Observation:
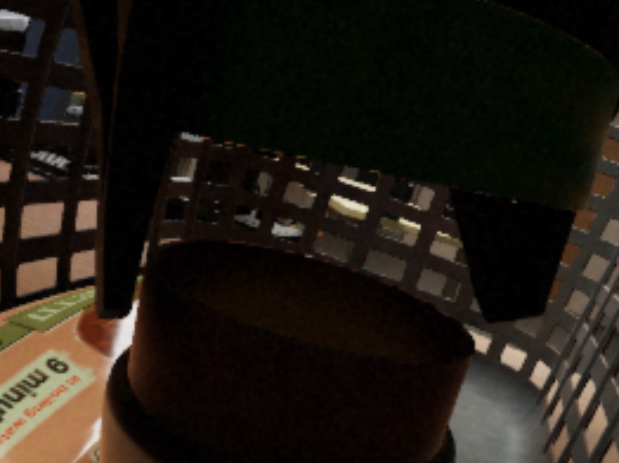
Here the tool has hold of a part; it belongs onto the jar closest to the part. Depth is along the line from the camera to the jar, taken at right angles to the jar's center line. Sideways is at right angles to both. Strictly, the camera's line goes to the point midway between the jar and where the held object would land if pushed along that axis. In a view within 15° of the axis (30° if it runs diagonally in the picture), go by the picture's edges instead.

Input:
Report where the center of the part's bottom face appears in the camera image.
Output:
(380, 157)

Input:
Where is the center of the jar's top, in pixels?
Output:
(314, 290)

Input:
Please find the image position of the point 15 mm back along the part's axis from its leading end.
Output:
(406, 64)

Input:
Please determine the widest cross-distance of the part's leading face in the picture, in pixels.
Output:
422

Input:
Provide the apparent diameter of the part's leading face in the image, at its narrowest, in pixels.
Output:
26

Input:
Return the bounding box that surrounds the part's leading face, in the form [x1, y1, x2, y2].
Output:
[169, 125, 583, 212]

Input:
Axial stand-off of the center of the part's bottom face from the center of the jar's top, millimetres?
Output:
24.3 mm

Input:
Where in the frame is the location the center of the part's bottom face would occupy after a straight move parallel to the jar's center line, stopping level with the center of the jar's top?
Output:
(330, 303)

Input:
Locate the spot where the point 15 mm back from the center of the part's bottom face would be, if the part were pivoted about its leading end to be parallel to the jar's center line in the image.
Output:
(417, 68)

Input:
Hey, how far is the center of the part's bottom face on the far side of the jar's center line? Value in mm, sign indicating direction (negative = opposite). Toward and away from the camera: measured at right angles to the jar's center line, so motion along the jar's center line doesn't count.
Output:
-5.8

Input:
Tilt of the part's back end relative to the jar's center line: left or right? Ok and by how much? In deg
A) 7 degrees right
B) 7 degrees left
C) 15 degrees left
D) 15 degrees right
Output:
B

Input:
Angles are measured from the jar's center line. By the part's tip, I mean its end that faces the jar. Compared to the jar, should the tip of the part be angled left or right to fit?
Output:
Left.

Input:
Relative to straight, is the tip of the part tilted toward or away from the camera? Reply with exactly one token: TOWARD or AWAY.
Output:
AWAY

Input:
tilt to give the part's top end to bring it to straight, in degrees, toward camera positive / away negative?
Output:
-3°
